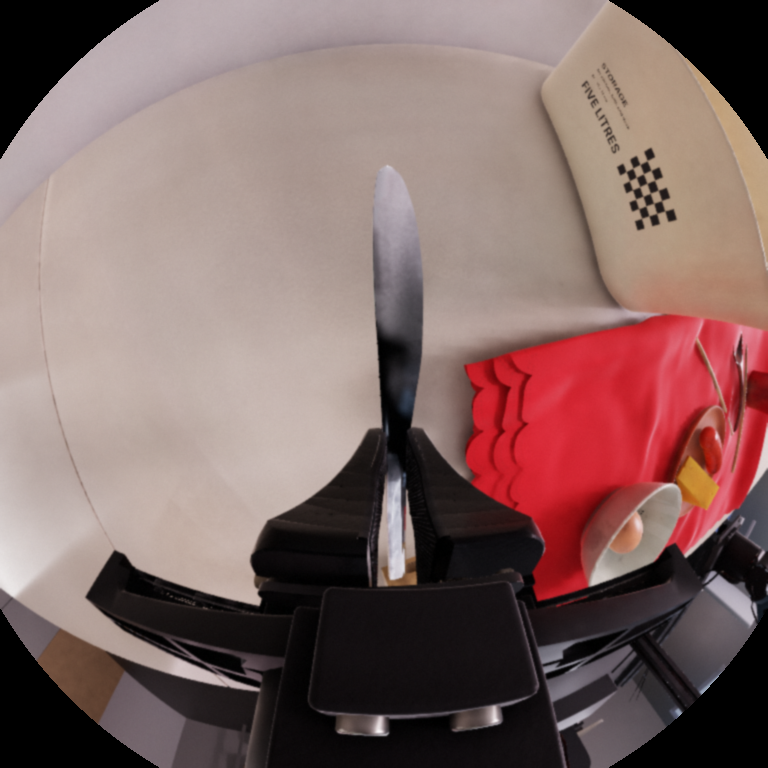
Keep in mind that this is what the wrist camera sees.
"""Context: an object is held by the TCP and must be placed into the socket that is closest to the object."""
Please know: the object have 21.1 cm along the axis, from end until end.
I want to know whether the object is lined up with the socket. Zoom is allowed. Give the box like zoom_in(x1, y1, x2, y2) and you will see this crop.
zoom_in(350, 540, 450, 640)
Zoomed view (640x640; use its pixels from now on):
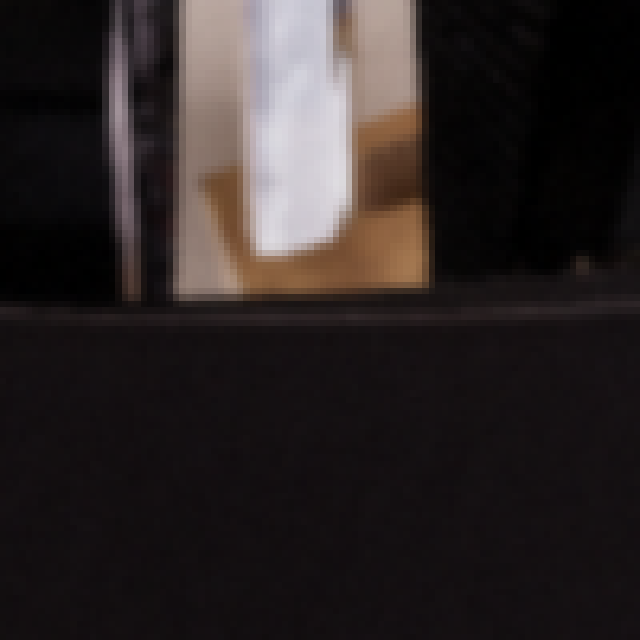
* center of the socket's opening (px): [401, 172]
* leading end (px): [302, 239]
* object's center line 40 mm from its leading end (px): [302, 30]
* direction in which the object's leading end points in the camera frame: [0.03, 0.90, 0.44]
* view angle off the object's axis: 28°
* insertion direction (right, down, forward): [0.05, 0.78, 0.62]
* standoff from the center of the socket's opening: 3.9 mm
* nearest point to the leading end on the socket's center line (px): [403, 161]

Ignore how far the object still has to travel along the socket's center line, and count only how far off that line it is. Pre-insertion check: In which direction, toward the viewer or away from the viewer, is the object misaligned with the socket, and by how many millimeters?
Toward the viewer, 9.0 mm

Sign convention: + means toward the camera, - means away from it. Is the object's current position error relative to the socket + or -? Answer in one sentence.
The error is +.

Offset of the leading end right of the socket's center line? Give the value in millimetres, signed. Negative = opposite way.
-9.9

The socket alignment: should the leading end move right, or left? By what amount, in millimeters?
right, 9.9 mm

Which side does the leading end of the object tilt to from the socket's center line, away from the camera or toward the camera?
toward

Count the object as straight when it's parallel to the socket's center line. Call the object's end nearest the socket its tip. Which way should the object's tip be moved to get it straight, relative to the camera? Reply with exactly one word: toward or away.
away
